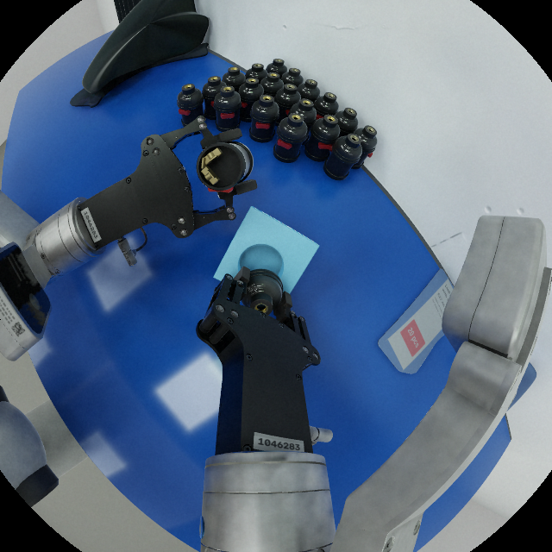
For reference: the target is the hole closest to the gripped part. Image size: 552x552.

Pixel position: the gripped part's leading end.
(260, 287)
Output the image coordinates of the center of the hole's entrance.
(260, 266)
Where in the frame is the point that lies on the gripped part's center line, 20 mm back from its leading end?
(261, 300)
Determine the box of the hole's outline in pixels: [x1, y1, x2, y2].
[237, 243, 283, 288]
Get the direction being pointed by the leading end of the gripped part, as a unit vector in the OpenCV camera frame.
[-0.06, -0.52, 0.85]
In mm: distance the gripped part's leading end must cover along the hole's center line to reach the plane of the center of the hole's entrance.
Hard to tell when looking along the axis: about 2 to 25 mm. A look from the side would help.
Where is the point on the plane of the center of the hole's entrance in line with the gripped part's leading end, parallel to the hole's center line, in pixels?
(260, 285)
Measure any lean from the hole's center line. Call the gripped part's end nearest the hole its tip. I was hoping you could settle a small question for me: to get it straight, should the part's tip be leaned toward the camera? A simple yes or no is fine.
No
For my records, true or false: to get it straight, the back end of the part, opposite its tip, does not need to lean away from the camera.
True
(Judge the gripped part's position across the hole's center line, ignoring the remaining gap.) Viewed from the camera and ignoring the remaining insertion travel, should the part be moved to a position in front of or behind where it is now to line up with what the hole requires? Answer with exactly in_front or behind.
in_front
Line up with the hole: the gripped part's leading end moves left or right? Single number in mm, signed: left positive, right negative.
+0.3
